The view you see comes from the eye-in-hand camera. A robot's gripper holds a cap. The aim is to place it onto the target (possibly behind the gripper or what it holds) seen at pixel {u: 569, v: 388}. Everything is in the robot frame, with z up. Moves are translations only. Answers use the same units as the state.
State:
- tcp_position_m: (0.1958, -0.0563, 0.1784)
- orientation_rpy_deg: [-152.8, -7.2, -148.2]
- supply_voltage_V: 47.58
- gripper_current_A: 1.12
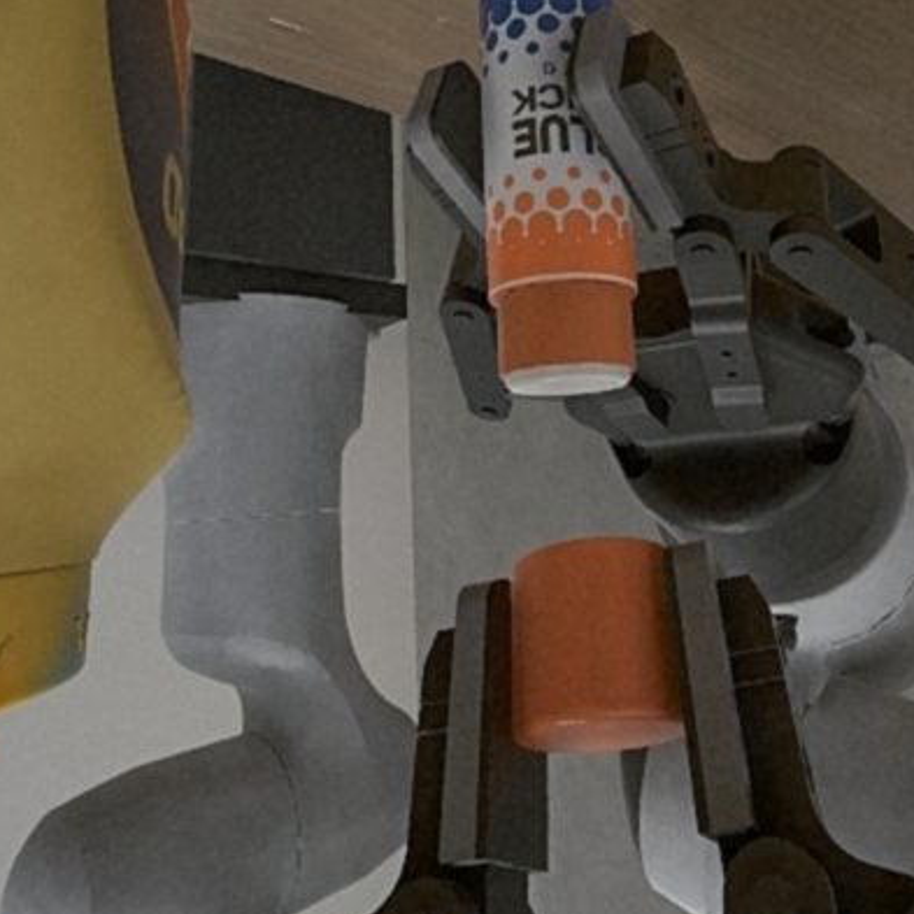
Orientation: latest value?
[-152.8, -7.2, -148.2]
